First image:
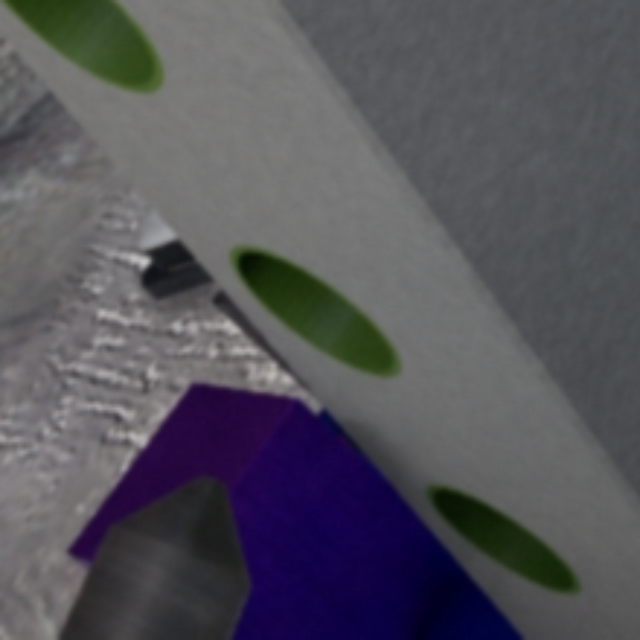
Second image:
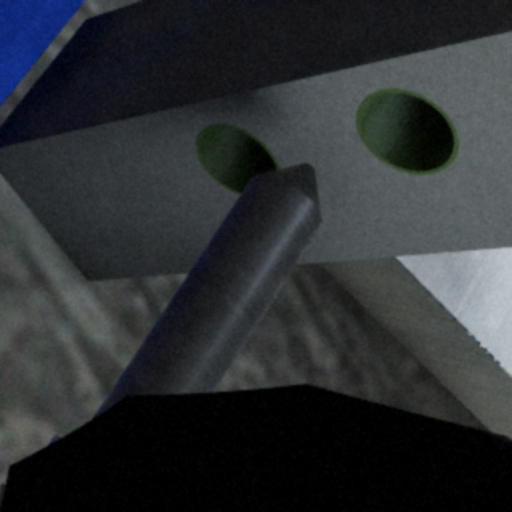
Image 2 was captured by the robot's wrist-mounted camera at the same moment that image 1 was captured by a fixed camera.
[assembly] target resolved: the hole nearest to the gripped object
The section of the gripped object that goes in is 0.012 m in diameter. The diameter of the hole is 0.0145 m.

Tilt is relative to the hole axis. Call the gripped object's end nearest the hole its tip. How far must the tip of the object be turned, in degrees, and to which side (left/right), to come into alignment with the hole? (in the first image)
13 degrees, right
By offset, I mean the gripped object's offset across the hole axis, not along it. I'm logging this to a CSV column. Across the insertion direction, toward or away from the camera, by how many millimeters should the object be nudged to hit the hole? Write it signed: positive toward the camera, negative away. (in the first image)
10
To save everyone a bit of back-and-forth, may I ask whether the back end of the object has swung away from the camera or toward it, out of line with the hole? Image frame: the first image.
Away
